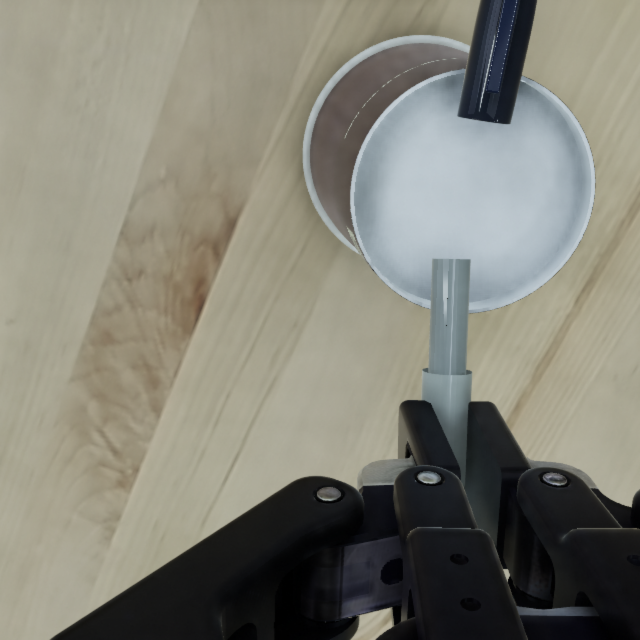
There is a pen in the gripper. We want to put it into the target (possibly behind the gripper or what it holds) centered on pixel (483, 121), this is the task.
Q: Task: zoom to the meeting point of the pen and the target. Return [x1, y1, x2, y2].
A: [260, 100, 610, 450]
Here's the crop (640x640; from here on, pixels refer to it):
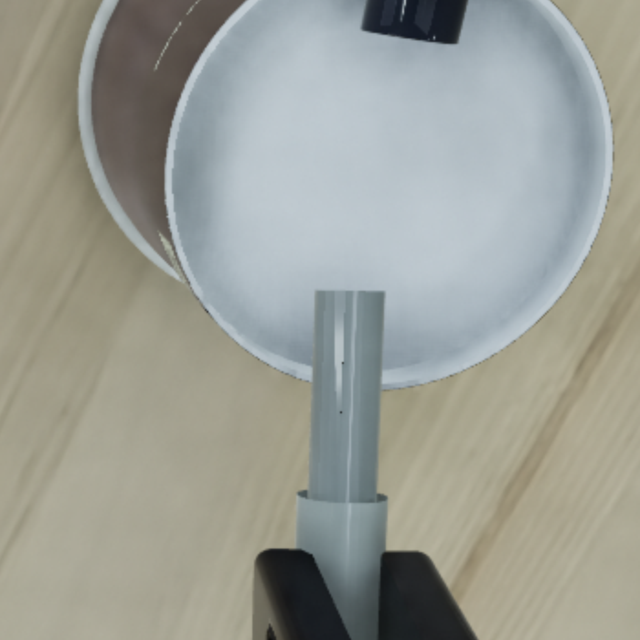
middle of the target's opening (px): (408, 38)
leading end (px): (349, 290)
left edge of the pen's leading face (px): (314, 289)
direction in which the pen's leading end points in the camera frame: [0.02, -1.00, -0.09]
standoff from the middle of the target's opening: 31.6 mm
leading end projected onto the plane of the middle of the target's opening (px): (402, 38)
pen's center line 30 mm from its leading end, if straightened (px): (305, 504)
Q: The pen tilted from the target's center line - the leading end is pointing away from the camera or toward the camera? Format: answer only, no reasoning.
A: away
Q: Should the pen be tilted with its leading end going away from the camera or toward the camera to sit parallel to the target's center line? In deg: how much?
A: toward, 11.3 degrees
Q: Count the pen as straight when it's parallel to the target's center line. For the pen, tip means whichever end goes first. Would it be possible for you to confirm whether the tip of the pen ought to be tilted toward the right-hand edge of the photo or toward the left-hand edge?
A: It ought to be tilted toward the right-hand edge.
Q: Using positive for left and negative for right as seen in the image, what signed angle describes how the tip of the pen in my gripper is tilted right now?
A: 9.5°
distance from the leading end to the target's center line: 7.8 mm
